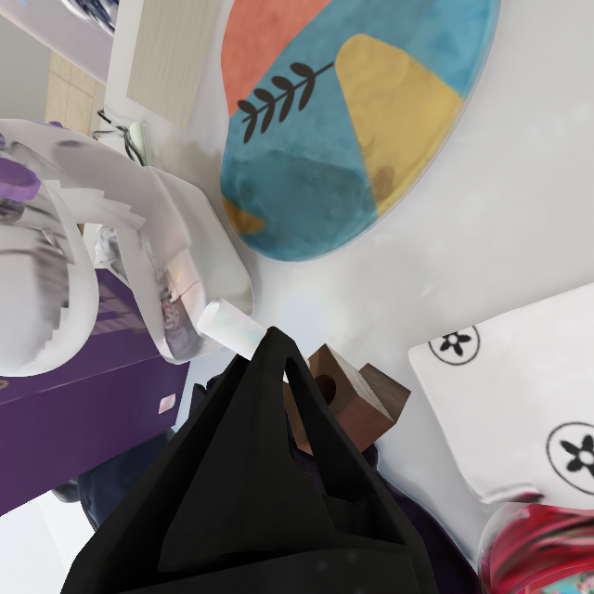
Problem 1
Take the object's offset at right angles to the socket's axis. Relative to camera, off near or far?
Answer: Near

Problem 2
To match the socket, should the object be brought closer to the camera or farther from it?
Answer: Farther

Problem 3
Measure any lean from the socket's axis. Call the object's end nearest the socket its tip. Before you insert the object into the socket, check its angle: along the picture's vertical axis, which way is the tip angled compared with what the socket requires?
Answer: Up

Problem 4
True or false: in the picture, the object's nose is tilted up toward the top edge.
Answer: True
